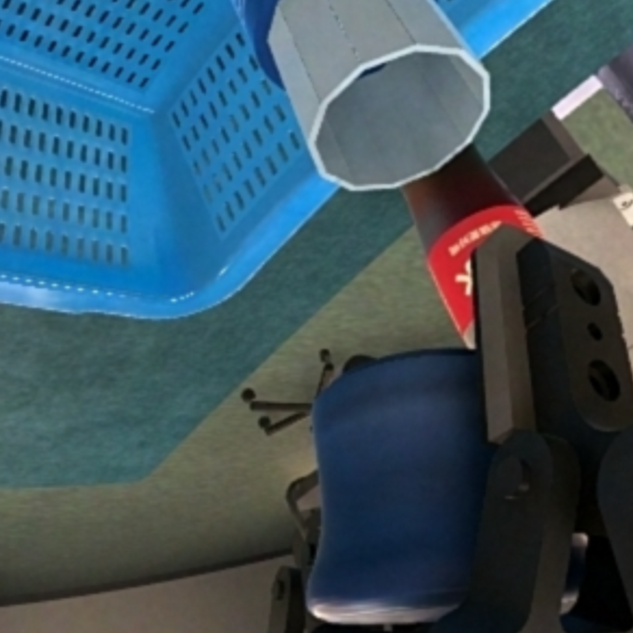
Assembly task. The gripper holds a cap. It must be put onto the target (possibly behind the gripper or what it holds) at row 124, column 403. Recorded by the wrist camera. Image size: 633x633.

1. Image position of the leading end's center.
(434, 401)
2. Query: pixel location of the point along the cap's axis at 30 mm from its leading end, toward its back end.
(451, 563)
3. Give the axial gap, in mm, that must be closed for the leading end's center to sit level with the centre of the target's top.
48.1 mm
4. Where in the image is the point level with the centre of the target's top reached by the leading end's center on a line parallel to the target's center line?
(346, 205)
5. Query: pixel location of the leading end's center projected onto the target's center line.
(516, 330)
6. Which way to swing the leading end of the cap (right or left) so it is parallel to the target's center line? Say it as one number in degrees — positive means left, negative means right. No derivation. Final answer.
17
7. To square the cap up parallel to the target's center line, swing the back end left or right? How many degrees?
right, 17°
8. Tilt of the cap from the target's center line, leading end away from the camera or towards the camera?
away
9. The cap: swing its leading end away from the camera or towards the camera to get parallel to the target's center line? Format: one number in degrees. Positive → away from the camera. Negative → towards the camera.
-11
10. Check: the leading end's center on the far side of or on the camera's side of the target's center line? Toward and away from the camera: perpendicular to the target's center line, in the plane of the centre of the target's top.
far side
